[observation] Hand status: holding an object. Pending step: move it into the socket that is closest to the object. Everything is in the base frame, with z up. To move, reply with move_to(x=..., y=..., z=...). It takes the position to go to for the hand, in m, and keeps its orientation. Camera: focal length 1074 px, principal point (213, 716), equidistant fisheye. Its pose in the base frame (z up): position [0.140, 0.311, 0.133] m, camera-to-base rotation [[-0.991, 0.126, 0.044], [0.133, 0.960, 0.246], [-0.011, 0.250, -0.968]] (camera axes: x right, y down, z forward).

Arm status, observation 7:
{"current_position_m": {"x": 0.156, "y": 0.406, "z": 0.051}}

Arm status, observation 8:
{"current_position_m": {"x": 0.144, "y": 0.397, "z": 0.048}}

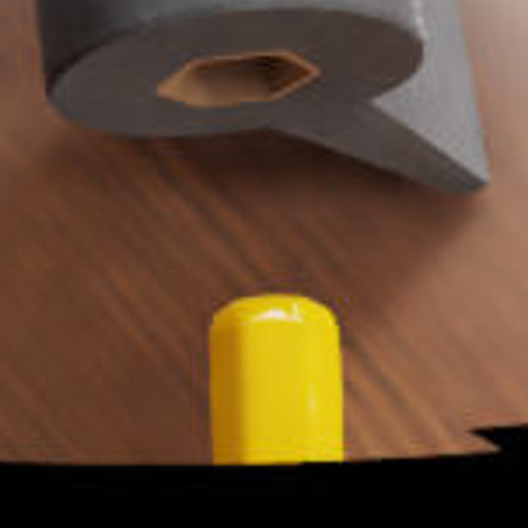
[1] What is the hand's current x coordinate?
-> 0.144
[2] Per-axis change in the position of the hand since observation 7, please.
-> {"x": -0.012, "y": -0.009, "z": -0.003}
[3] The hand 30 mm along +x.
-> move_to(x=0.174, y=0.397, z=0.048)
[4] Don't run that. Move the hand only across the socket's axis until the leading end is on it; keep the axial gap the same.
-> move_to(x=0.144, y=0.397, z=0.051)
